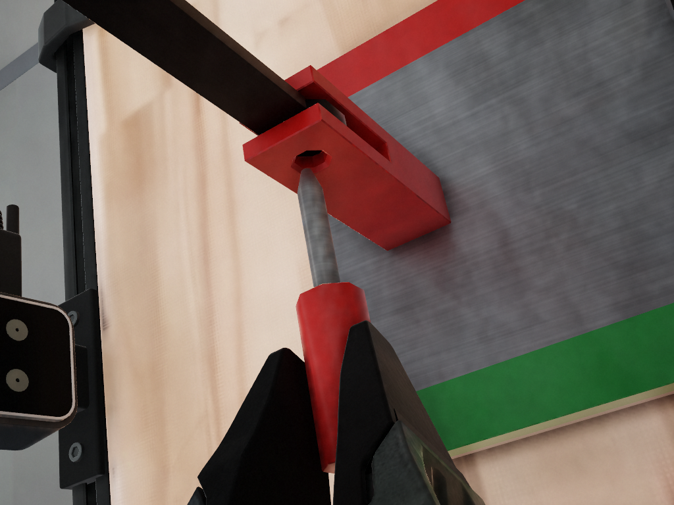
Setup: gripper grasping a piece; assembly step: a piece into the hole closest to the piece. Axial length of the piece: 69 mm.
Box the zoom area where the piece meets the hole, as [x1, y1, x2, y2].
[190, 90, 370, 270]
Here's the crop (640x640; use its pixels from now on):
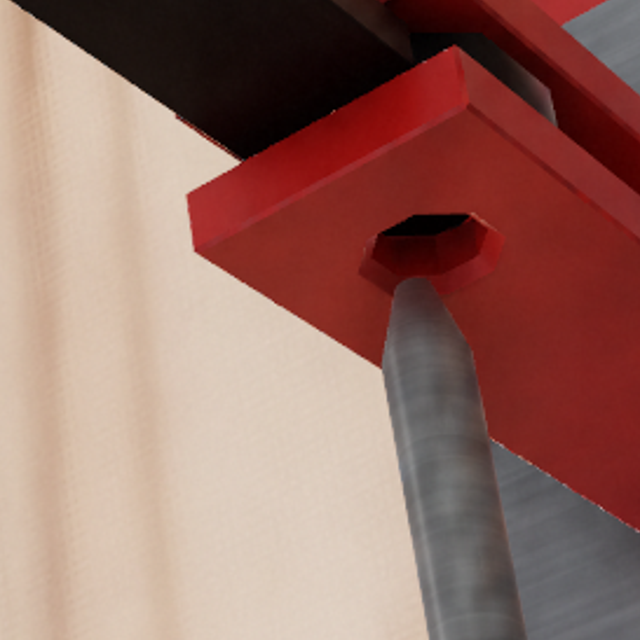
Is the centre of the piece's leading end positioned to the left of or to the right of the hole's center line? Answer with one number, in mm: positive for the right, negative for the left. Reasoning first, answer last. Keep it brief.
Leading end at (413, 285), hole at (431, 254)
Gap along the axis ≈ 3.6 mm
Pushed straight in, it lands at (404, 240)
Its miss has a component of 23.7 px to the left
Scale that way ≈ 15.01 px/mm
Offset = 23.7 / 15.01 = 1.6 mm
Final answer: -1.6
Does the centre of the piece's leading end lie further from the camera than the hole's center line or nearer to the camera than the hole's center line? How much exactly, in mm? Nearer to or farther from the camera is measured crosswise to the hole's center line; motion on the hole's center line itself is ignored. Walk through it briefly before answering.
Leading end at (413, 285), hole at (431, 254)
Gap along the axis ≈ 3.6 mm
Pushed straight in, it lands at (404, 240)
Its miss has a component of 19.1 px nearer to the camera
Scale that way ≈ 8.4 px/mm
Offset = 19.1 / 8.4 = 2.3 mm
Final answer: 2.3 mm nearer
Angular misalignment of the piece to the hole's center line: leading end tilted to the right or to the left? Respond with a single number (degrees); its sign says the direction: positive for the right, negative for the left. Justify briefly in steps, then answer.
Leading end at (413, 285)
20 mm back along its center line: (461, 548)
If it were straight, that would be at (461, 549)
The difference has a component of 0.4 px to the right
At about 16.03 px/mm, that's 0.4 / 16.03 = 0.0 mm
Its tail end leans asin(0.0 / 20) = 0° that way
Final answer: 0
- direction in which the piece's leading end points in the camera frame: [-0.17, -0.87, 0.46]
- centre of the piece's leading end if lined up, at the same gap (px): (440, 299)
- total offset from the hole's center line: 2.8 mm
